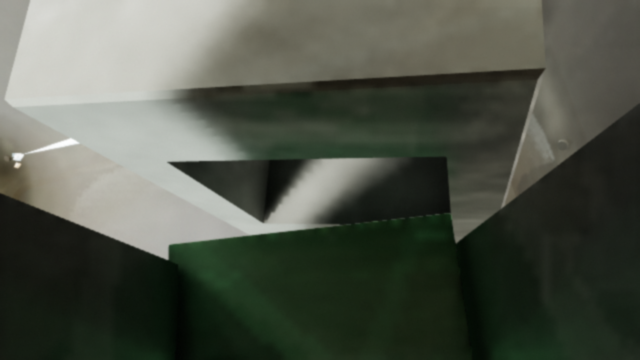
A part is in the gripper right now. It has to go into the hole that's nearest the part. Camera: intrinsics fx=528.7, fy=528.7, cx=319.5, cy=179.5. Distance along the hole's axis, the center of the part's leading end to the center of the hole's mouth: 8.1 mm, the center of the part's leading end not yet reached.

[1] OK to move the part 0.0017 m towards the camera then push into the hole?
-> Not yet. Tilt the part's tail end 8° left, pivoting on its leading end. Roll it 4° counterclockwise, as seen from its tail end. Then make that move, and guide it straight in.

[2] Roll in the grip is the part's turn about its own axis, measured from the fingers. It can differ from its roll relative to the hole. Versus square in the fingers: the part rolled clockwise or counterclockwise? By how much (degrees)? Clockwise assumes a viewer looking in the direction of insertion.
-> 8° counterclockwise

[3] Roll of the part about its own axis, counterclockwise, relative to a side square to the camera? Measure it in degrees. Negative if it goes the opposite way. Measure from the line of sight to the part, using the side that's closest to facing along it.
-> 9
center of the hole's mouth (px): [330, 198]
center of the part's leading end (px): [328, 249]
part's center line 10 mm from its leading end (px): [333, 313]
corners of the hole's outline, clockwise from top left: [166, 161], [446, 156], [451, 226], [263, 223]
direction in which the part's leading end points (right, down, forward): [-0.08, -0.96, 0.28]
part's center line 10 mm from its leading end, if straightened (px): [324, 313]
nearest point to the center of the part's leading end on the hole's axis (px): [327, 248]
